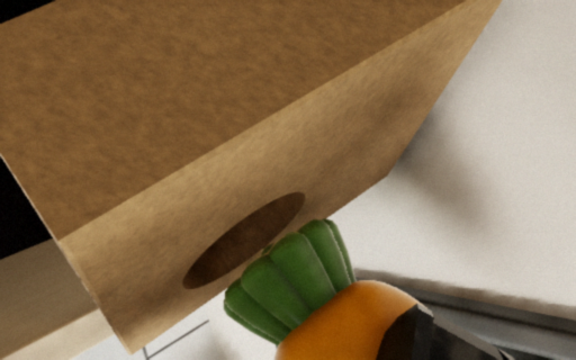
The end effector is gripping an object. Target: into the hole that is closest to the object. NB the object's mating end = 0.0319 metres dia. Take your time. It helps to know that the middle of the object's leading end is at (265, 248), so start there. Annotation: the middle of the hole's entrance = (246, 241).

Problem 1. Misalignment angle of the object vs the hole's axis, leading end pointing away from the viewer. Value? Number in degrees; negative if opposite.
-1

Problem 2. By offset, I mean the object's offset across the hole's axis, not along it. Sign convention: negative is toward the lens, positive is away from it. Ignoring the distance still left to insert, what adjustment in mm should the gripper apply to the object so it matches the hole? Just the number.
-6.1

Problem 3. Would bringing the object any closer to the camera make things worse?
No

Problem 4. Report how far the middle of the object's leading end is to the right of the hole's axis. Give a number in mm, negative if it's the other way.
2.4

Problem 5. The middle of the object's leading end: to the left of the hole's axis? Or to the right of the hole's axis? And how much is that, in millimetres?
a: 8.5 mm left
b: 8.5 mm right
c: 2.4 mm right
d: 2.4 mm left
c

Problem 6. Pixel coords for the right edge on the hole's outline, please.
(305, 195)

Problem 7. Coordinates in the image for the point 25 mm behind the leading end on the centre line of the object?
(336, 338)

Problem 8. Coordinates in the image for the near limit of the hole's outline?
(233, 226)

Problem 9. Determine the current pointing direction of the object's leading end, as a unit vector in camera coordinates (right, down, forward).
[-0.62, -0.74, 0.26]

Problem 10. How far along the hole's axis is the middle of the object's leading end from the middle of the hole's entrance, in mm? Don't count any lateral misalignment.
2.7 mm

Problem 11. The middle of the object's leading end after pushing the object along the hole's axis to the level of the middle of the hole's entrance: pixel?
(258, 239)
